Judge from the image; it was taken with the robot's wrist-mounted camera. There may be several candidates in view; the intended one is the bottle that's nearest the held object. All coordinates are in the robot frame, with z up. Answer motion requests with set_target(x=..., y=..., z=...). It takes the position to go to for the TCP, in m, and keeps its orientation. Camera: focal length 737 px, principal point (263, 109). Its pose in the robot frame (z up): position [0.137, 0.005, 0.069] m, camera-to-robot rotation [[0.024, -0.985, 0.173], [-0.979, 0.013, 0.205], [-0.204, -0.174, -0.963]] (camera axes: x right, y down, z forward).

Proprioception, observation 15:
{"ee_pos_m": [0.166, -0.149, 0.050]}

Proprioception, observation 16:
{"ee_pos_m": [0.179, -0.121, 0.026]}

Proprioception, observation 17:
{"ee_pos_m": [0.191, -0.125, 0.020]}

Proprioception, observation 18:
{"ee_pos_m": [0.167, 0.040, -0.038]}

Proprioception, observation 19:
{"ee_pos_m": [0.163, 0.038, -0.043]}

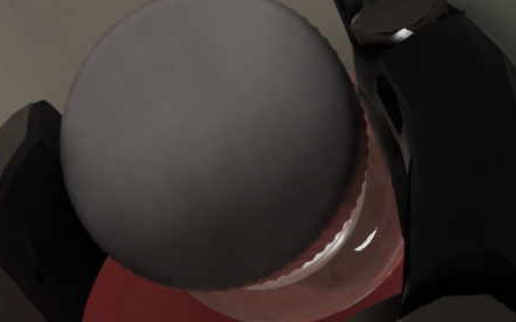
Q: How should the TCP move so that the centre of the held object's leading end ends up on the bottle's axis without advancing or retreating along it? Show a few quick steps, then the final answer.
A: Now at [0.163, 0.038, -0.043]
Move by [-0.002, 0.004, 0.000]
x: 0.163 - 0.002 = 0.161
y: 0.038 + 0.004 = 0.042
z: -0.043 + 0.000 = -0.043
Answer: set_target(x=0.161, y=0.042, z=-0.043)
